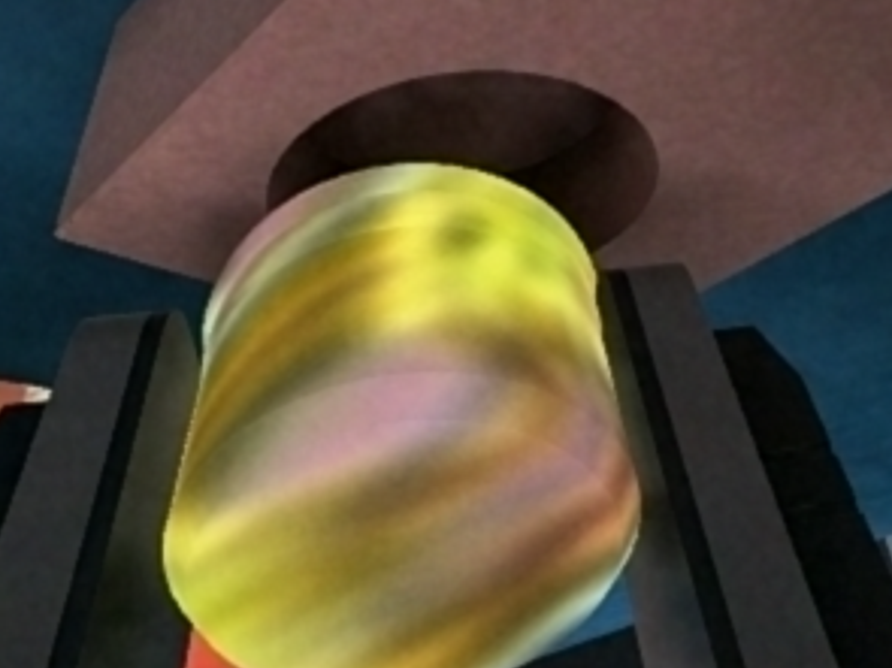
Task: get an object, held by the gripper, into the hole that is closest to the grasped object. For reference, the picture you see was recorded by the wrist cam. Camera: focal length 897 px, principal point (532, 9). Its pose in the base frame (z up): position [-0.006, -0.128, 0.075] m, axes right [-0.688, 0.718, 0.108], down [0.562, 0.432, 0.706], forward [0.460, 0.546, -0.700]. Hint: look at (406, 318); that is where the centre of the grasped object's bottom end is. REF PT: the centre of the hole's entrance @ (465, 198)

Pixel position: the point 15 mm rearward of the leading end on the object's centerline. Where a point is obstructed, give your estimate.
(405, 462)
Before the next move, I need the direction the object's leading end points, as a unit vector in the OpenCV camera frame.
[-0.13, -0.41, 0.90]
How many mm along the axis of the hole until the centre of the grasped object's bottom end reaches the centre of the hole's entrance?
8.9 mm
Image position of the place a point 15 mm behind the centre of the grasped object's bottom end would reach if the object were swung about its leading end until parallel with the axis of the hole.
(408, 497)
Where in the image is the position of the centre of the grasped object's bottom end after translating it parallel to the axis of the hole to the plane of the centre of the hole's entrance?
(405, 233)
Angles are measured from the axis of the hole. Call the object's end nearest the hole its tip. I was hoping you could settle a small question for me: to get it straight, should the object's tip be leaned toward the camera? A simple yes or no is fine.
Yes
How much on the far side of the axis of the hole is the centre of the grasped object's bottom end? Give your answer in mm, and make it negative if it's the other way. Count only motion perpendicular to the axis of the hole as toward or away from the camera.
5.5
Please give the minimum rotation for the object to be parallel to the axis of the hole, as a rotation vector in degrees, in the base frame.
[-13, 16, 0]
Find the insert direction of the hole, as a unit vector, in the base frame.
[0.00, 0.00, -1.00]
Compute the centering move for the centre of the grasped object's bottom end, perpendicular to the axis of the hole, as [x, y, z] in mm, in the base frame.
[-8.0, 0.9, 0.0]
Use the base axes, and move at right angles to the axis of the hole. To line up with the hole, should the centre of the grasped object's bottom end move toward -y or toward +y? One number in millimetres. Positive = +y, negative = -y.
0.9
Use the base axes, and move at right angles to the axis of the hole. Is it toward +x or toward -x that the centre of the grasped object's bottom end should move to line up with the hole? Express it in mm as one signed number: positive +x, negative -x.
-8.0
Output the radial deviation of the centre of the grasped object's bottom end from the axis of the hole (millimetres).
8.0 mm
